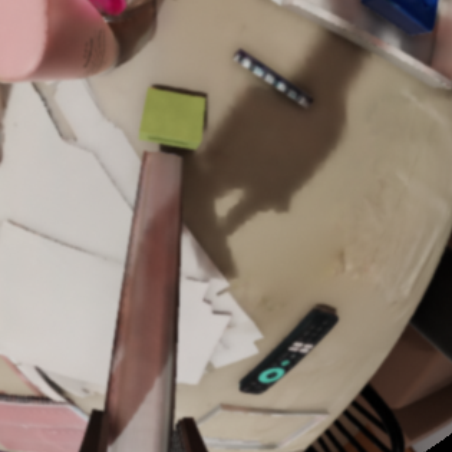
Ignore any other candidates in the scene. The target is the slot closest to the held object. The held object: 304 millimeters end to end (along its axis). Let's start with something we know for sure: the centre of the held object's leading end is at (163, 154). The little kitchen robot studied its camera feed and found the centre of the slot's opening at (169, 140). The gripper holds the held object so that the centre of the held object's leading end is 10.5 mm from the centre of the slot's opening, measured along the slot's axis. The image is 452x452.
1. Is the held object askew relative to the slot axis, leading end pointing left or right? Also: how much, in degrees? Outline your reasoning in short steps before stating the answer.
Leading end at (163, 154)
50 mm back along its center line: (158, 207)
If it were straight, that would be at (153, 218)
The difference has a component of 3.0 px right
At about 1.5 px/mm, that's 3.0 / 1.5 = 2.0 mm
Its back end leans asin(2.0 / 50) = 2° that way, so its leading end points left
=> Left, 2°

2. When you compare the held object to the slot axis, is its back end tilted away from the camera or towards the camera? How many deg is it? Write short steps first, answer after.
If it were straight, the held object would be seen about 72° from end-on
It's seen about 45° from end-on
Its back end leans 72 - 45 = 27° towards the camera, so its leading end points away from the camera
=> Towards, 27°

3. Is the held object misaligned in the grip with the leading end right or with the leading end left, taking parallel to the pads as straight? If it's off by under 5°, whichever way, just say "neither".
neither
